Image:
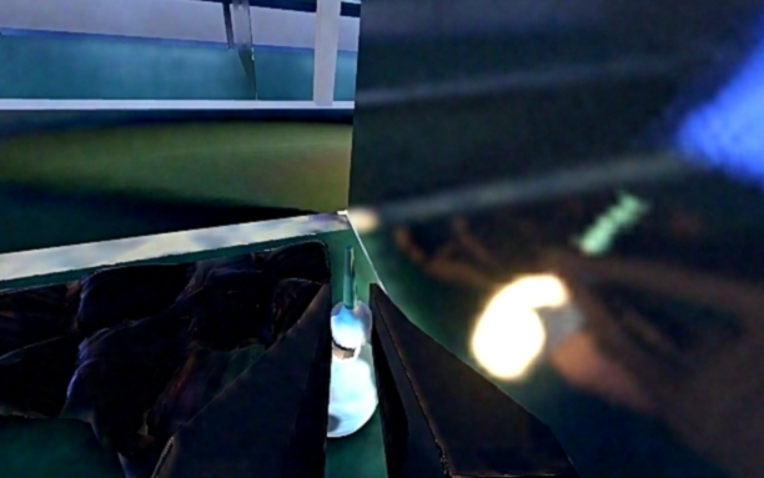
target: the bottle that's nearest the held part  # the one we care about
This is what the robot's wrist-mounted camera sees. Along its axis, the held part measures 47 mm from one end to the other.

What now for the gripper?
Swing the held part's back end 8° to the right and 3° away from the viewer, pivoting on its lower end. Shift the held part 1.7 mm to the left. Then slide it straight on.
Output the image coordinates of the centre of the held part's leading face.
[351, 329]
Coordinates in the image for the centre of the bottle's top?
[345, 336]
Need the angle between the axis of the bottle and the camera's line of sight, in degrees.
30°
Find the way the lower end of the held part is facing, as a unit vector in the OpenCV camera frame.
[0.03, 0.72, 0.69]
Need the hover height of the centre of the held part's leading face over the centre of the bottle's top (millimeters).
5.6 mm
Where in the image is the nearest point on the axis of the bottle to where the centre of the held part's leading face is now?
[347, 329]
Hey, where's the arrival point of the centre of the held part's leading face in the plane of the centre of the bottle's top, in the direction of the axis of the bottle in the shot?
[349, 336]
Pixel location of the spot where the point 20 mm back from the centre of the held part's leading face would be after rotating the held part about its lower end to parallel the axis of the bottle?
[359, 300]
